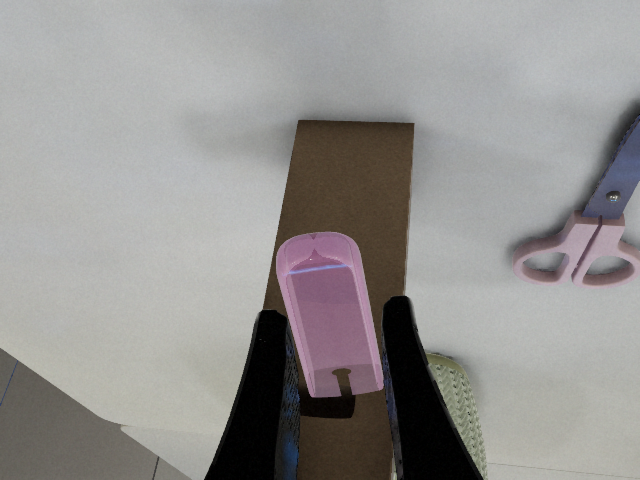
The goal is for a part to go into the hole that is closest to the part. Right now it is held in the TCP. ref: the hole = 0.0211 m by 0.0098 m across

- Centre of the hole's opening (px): (316, 399)
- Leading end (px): (345, 380)
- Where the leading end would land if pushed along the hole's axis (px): (349, 400)

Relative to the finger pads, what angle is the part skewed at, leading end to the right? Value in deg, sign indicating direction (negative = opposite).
+1

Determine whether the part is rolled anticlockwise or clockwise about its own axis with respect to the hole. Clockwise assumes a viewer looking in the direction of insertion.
Anticlockwise

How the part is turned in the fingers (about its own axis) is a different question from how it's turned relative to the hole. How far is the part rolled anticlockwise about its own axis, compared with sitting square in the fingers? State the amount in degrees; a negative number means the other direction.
+3

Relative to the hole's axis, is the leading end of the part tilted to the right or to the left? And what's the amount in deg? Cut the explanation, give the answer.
Right, 1°

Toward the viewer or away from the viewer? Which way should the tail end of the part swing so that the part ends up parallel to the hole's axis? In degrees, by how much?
Away, 1°

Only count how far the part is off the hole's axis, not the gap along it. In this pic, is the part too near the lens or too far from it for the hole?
Too near

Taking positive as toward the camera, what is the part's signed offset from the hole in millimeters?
+3 mm
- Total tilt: 1°
